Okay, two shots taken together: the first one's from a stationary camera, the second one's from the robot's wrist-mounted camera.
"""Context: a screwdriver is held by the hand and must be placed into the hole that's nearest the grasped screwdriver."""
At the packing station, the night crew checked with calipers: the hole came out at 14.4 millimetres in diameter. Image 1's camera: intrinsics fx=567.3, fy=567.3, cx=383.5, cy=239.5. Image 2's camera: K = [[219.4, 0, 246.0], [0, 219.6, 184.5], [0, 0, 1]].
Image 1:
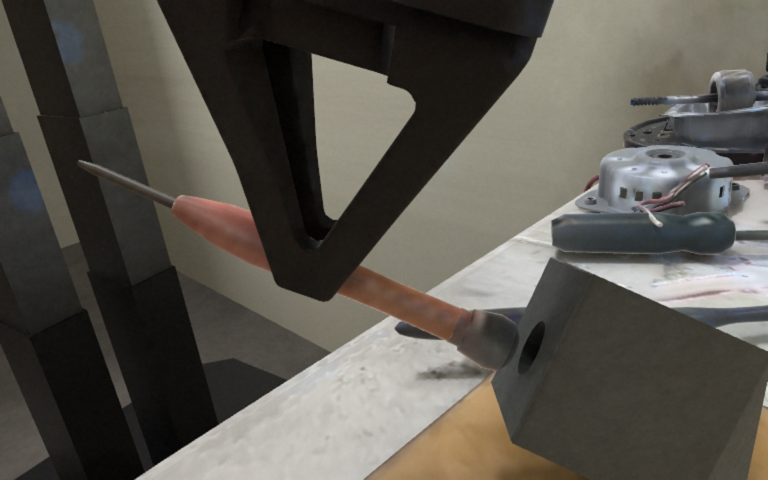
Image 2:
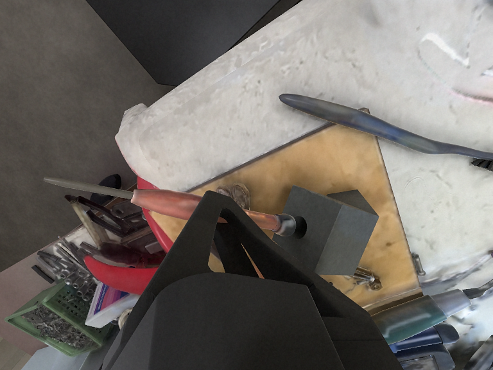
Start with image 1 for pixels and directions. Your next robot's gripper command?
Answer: Shift the screwdriver 2 mm toward the top of the picture. Then slide it straight in.
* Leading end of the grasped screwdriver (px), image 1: (512, 349)
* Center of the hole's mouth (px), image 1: (531, 347)
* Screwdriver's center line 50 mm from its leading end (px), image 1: (326, 269)
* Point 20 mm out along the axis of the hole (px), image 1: (456, 314)
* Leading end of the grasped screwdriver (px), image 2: (290, 226)
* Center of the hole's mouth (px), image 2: (297, 227)
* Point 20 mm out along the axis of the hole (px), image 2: (274, 222)
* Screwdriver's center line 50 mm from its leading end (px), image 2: (221, 212)
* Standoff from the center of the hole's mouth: 4 mm
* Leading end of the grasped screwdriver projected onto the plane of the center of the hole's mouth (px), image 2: (295, 226)
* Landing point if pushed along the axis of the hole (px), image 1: (527, 356)
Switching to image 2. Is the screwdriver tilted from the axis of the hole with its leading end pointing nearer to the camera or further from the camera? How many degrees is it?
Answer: Nearer, 1°
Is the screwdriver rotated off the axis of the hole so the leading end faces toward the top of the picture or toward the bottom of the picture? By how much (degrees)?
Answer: 0°
